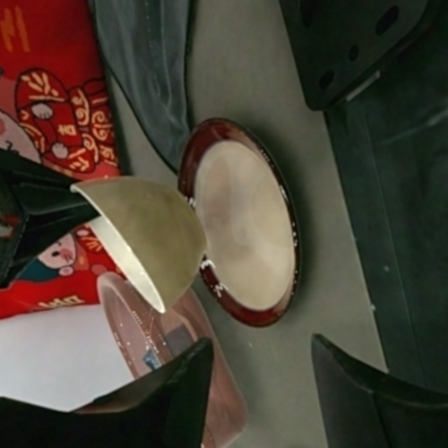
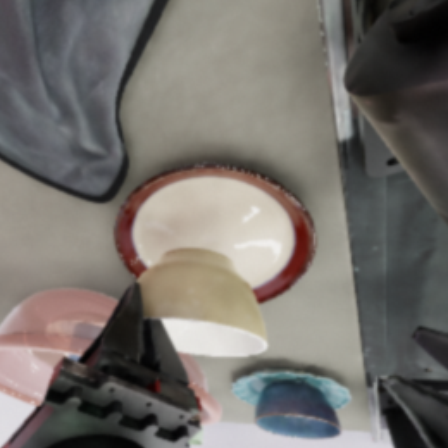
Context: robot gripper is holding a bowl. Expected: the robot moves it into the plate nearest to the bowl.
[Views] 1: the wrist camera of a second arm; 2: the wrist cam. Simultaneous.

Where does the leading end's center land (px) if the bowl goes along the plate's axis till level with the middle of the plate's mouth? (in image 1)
(218, 213)
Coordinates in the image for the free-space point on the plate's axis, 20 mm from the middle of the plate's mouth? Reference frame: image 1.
(209, 242)
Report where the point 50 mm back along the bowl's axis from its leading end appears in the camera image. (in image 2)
(190, 321)
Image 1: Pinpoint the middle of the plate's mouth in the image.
(226, 237)
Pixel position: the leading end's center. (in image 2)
(196, 267)
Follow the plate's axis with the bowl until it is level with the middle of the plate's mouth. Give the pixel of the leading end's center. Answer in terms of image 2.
(200, 238)
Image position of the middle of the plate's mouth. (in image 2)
(208, 255)
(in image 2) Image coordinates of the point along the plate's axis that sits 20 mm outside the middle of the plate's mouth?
(206, 269)
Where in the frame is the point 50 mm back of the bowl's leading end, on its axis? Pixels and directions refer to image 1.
(136, 247)
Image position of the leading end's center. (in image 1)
(183, 220)
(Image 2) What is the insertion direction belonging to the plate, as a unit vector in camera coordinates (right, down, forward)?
[0.18, -0.72, 0.67]
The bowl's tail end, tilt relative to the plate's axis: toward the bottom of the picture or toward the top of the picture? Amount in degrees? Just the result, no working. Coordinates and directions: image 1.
down, 15°
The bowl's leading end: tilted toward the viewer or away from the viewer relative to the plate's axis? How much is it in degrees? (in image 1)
toward, 3°
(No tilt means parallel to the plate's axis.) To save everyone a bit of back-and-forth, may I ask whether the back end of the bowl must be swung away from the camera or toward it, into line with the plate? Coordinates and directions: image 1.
Toward
